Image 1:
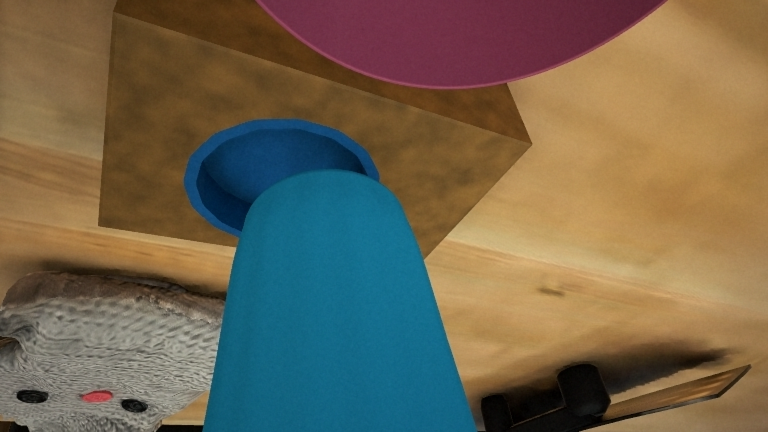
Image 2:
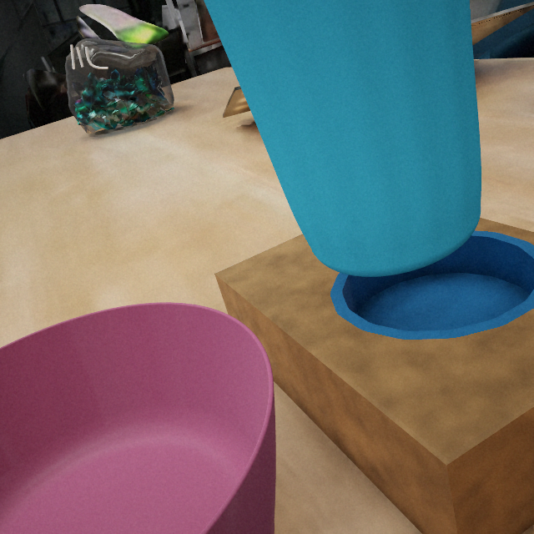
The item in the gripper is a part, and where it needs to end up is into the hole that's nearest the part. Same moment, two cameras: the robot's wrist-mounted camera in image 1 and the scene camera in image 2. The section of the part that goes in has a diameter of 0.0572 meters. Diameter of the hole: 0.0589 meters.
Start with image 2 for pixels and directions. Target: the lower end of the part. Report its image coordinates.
(394, 235)
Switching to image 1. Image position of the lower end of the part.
(325, 220)
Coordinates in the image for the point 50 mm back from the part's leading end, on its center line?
(335, 353)
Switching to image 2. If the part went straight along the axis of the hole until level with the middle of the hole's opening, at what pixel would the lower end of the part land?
(400, 268)
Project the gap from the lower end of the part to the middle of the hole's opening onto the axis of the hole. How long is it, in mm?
12.4 mm
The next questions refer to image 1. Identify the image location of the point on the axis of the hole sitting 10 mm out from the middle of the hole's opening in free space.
(285, 213)
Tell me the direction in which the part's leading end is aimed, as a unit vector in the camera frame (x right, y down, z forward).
[-0.13, -0.73, 0.67]
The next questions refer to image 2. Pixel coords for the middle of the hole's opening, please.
(435, 276)
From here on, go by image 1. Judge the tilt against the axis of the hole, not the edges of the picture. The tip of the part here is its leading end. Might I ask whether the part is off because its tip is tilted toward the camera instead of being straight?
No
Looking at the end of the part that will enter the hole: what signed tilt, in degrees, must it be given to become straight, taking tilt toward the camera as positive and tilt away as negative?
5°
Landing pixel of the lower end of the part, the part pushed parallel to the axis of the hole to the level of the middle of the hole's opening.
(324, 193)
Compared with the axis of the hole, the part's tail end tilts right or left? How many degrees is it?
0°
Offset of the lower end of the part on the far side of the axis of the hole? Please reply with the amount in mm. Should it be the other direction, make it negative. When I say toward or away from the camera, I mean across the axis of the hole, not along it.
1.8
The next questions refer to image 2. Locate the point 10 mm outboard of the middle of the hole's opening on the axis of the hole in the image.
(431, 248)
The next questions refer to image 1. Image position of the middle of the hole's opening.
(285, 190)
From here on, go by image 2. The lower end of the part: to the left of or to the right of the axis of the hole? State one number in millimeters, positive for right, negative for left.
-10.4
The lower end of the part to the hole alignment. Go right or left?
right
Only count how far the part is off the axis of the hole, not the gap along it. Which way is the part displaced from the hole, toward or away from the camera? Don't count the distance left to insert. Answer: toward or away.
away
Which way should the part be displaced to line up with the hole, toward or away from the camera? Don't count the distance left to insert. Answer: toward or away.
toward
